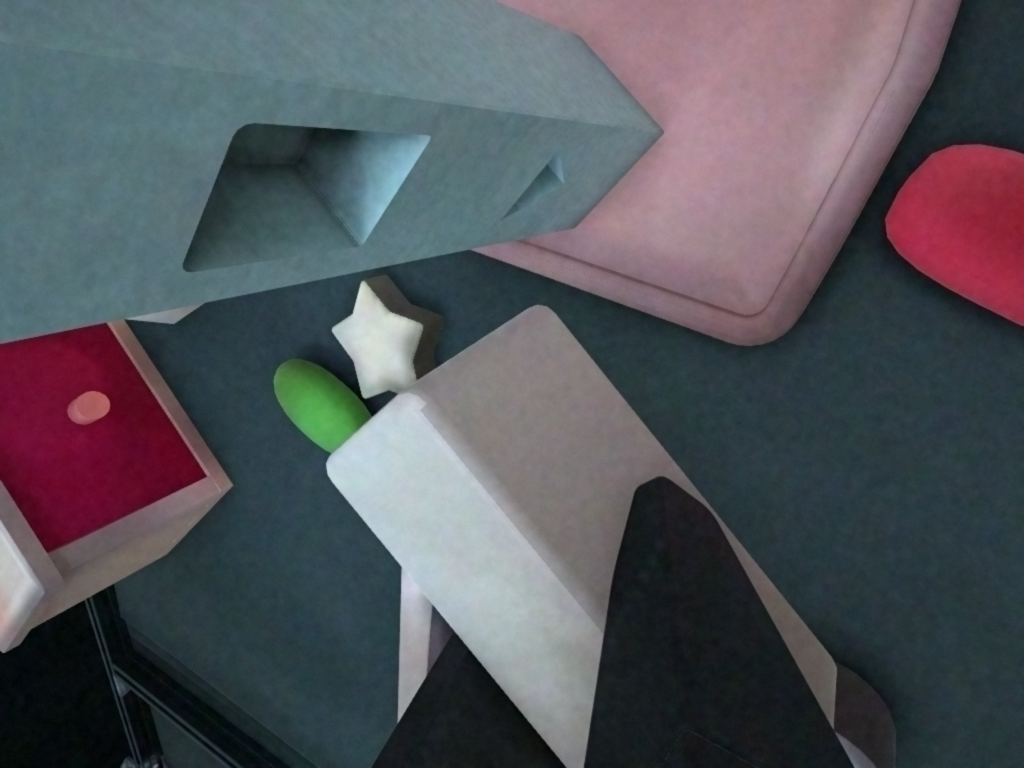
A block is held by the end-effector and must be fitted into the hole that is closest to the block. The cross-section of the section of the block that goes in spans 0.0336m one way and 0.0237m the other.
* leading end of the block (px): x=435, y=374
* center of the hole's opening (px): x=315, y=199
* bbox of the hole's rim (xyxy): [174, 122, 435, 275]
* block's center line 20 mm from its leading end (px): x=525, y=487
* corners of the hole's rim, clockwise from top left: x=239, y=122, x=435, y=135, x=361, y=246, x=174, y=275
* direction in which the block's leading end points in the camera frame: [-0.62, -0.78, -0.02]
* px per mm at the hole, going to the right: 7.1
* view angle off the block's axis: 86.2 deg
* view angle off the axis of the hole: 60.3 deg
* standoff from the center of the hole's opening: 30.3 mm
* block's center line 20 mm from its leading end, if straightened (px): x=525, y=490
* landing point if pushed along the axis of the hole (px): x=306, y=209

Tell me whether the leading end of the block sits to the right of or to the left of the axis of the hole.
left

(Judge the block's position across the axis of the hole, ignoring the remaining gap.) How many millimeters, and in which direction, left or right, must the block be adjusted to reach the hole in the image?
2.0 mm, right

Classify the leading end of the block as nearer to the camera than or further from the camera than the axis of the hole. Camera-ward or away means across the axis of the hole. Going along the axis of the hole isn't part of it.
further

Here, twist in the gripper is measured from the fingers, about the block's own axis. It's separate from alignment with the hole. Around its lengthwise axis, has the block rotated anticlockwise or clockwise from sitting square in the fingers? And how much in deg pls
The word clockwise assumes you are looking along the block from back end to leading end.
1.4 deg clockwise

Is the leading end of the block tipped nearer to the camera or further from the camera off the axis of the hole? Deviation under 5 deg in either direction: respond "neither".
nearer

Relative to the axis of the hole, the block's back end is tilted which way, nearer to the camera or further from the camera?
further

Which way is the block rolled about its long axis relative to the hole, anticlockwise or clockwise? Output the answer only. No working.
anticlockwise
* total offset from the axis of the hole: 2.1 mm
